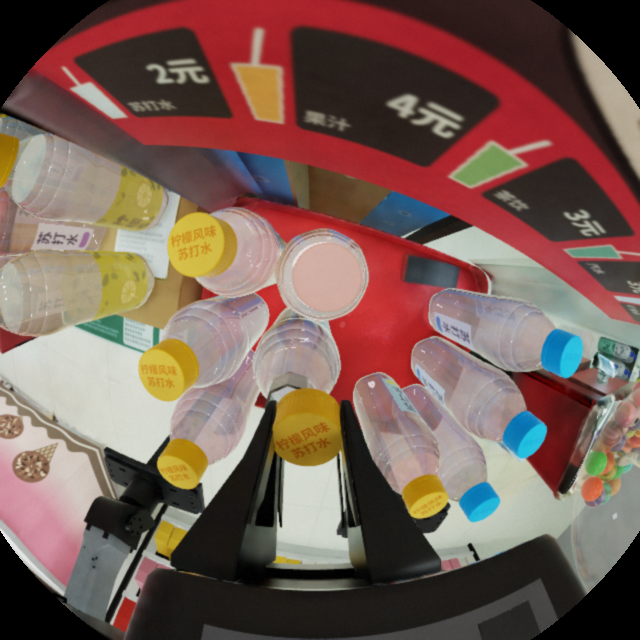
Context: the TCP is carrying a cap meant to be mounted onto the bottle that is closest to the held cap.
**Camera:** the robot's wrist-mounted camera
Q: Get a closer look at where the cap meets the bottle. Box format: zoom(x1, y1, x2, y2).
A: zoom(210, 320, 390, 500)
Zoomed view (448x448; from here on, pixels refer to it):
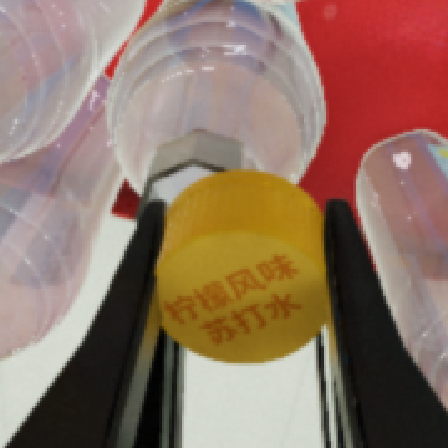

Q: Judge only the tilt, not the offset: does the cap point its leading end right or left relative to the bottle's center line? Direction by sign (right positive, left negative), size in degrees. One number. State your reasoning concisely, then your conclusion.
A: Leading end at (244, 241)
10 mm back along its center line: (242, 273)
If it were straight, that would be at (243, 271)
The difference has a component of 0.9 px left
At about 5.76 px/mm, that's 0.9 / 5.76 = 0.2 mm
Its back end leans asin(0.2 / 10) = 1° that way, so its leading end points right
Final answer: 1

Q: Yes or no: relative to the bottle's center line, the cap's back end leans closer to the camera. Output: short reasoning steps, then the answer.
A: Leading end at (244, 241)
10 mm back along its center line: (242, 273)
If it were straight, that would be at (243, 271)
The difference has a component of 2.4 px farther from the camera
At about 4.62 px/mm, that's 2.4 / 4.62 = 0.5 mm
Its back end leans asin(0.5 / 10) = 3° that way, so its leading end points closer to the camera
Final answer: no

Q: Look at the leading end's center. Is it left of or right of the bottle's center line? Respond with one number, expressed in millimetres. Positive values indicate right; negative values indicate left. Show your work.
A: Leading end at (244, 241), bottle at (198, 217)
Gap along the axis ≈ 7.4 mm
Pushed straight on, it lands at (244, 222)
Its miss has a component of 46.3 px right
Scale that way ≈ 5.08 px/mm
Offset = 46.3 / 5.08 = 9.1 mm
Final answer: 9.1

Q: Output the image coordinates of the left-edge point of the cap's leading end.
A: (161, 232)

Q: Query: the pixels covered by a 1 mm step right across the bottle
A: 5.1

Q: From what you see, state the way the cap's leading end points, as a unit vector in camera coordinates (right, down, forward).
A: [-0.01, -0.23, 0.97]

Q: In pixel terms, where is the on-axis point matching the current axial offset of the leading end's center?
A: (195, 236)
